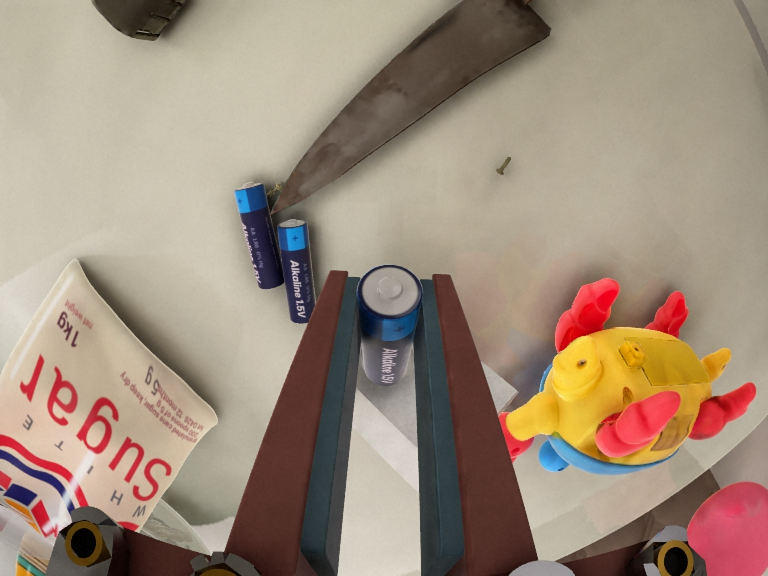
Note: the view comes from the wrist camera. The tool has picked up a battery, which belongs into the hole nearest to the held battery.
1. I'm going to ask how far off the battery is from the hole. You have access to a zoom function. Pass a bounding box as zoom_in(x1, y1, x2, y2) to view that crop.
zoom_in(260, 250, 510, 500)
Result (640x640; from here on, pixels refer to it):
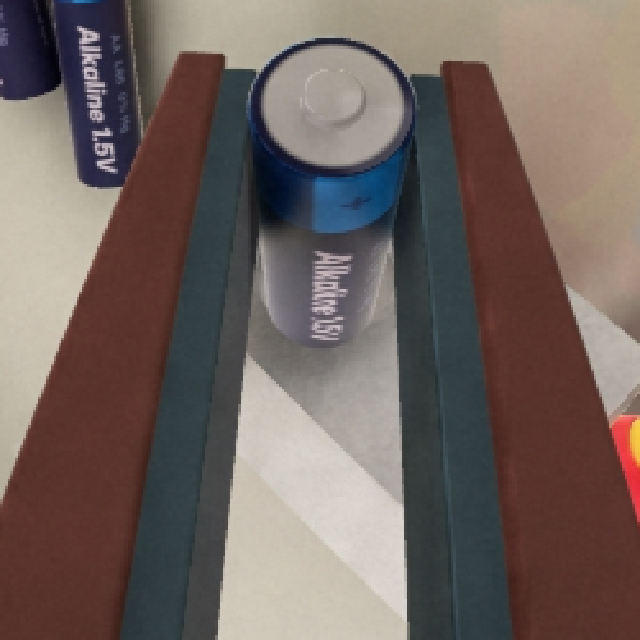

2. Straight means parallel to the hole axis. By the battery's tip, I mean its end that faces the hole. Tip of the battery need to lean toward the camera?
Yes

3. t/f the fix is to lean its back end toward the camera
false

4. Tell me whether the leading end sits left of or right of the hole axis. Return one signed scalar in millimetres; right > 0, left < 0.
0

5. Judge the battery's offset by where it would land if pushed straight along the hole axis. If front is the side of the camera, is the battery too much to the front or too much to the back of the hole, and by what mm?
Too much to the front, 5 mm.

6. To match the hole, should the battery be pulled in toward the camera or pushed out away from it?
Pushed out

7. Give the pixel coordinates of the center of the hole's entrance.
(325,274)

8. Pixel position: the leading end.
(320,297)

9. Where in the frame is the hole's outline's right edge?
(394,277)

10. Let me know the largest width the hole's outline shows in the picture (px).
138

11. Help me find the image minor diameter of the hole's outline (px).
119

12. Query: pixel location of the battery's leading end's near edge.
(318,349)

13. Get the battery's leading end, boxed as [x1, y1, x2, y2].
[266, 247, 375, 349]

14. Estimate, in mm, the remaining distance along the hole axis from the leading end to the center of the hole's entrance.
3 mm

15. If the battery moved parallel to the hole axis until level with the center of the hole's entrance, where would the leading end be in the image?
(320,308)
